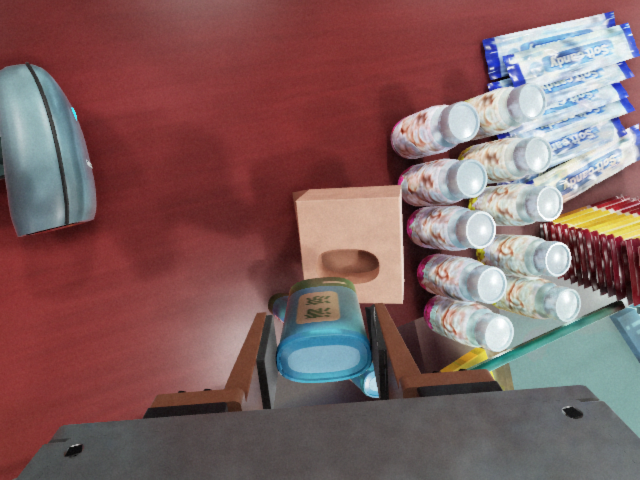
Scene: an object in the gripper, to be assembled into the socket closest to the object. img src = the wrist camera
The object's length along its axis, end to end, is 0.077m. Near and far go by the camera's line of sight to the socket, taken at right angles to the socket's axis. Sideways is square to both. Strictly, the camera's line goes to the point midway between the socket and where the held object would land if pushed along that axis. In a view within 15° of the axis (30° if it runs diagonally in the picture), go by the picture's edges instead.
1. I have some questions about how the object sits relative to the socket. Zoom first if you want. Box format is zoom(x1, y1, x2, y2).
zoom(190, 200, 410, 420)
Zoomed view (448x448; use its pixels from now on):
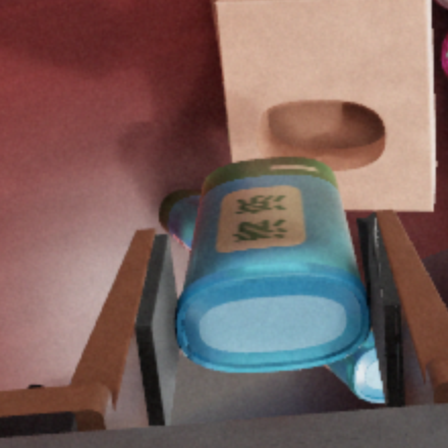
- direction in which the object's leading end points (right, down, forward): [0.00, -0.23, 0.97]
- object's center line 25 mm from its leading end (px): [270, 226]
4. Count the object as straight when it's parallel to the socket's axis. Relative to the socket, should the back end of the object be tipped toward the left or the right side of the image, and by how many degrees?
Toward the left side, 9 degrees
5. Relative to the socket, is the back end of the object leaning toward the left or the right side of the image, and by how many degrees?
Toward the right side, 9 degrees
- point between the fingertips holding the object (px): [269, 275]
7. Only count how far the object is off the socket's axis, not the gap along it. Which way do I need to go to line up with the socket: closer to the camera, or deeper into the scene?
Closer to the camera.
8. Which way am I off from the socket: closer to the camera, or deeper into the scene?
Deeper into the scene.
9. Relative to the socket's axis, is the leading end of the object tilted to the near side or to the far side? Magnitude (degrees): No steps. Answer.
far side, 9°
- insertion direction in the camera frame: [0.20, -0.30, 0.93]
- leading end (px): [269, 192]
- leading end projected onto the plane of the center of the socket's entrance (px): [292, 144]
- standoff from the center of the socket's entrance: 38 mm
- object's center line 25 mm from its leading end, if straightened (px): [251, 232]
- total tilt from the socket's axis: 13°
